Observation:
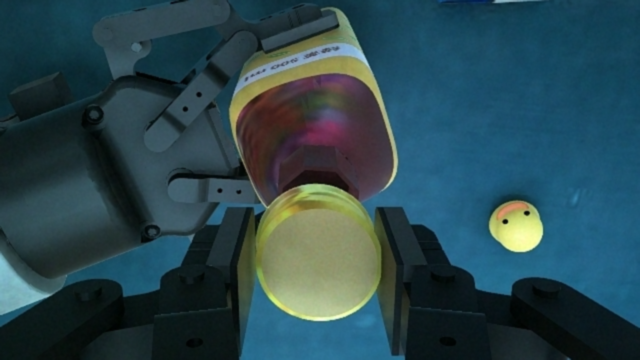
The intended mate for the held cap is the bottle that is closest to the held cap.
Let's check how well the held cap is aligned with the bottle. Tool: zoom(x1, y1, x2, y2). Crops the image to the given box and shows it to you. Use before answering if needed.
zoom(170, 90, 440, 360)
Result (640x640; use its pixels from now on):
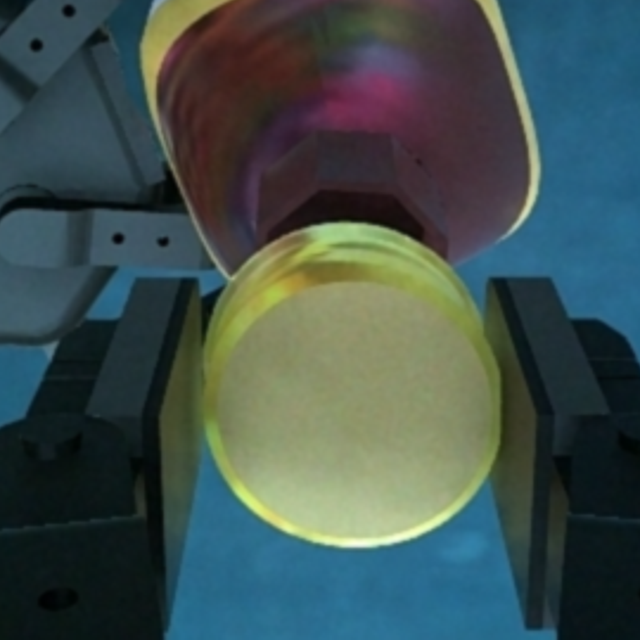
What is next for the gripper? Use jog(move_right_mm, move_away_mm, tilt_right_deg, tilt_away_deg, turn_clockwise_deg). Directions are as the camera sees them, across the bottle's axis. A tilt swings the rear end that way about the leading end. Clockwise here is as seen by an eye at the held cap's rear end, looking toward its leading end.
jog(1.0, 0.6, -1, 15, 0)
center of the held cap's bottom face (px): [345, 357]
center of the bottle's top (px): [349, 270]
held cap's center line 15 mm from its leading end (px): [348, 391]
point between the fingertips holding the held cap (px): [344, 379]
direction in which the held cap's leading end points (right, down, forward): [-0.03, -0.15, 0.99]
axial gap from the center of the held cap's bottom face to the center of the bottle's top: 25 mm
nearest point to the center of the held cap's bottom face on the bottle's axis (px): [354, 362]
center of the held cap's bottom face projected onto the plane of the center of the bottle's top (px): [341, 266]
